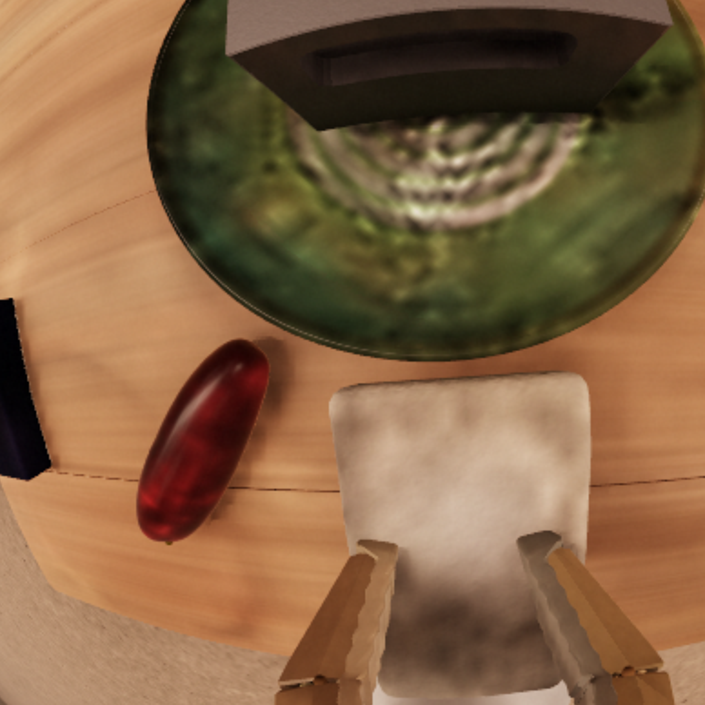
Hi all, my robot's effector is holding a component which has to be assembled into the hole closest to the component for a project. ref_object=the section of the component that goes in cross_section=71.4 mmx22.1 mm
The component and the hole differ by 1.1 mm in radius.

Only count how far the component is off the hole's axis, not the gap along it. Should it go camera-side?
Yes.

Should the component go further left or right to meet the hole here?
right

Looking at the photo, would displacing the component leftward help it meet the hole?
No

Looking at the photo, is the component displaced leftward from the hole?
Yes

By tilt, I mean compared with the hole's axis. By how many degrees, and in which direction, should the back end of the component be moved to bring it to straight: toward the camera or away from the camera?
12°, away from the camera

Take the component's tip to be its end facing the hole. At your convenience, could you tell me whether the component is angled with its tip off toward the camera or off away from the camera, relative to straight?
Away
